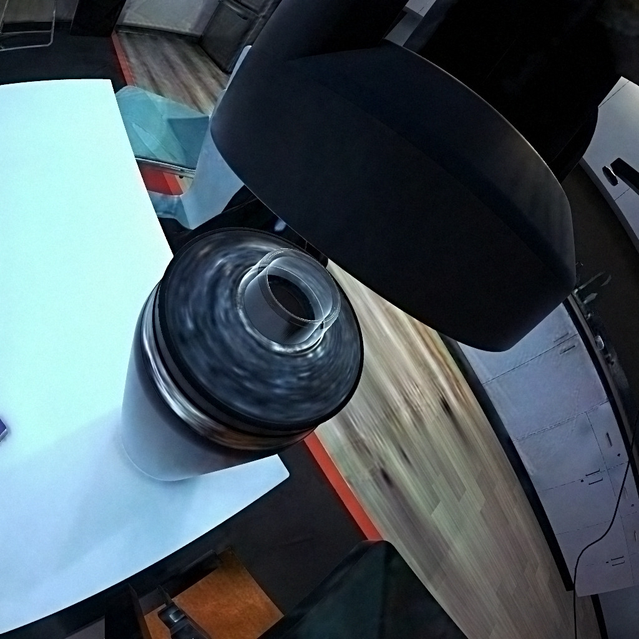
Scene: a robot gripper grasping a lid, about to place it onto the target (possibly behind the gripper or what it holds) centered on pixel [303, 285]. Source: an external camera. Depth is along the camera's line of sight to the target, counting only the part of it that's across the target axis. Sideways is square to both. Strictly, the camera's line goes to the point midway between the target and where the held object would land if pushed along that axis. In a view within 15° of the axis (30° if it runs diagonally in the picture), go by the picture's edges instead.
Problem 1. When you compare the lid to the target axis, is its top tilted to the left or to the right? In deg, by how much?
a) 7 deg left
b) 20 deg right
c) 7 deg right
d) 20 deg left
a

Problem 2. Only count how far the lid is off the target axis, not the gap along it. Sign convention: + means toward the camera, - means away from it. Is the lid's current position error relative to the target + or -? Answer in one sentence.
The error is +.

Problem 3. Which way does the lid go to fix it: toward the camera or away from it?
Away from the camera, 6.9 mm.

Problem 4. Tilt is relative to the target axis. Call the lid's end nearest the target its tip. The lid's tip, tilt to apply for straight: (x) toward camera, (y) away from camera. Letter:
y

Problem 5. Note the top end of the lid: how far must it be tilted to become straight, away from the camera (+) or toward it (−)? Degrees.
-8°

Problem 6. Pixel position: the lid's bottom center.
(384, 203)

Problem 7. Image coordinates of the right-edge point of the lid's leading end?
(511, 315)

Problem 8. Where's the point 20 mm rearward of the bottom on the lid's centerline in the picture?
(443, 128)

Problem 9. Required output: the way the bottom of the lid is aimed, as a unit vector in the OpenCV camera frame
[-0.52, 0.63, 0.58]

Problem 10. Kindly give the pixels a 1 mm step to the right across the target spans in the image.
3.4

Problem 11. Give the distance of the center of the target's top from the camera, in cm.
9.6 cm

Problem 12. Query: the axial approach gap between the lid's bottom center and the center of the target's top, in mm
38.0

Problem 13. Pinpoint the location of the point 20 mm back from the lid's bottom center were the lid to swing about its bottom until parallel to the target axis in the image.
(453, 137)

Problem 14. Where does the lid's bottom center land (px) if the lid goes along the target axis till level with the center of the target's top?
(292, 297)
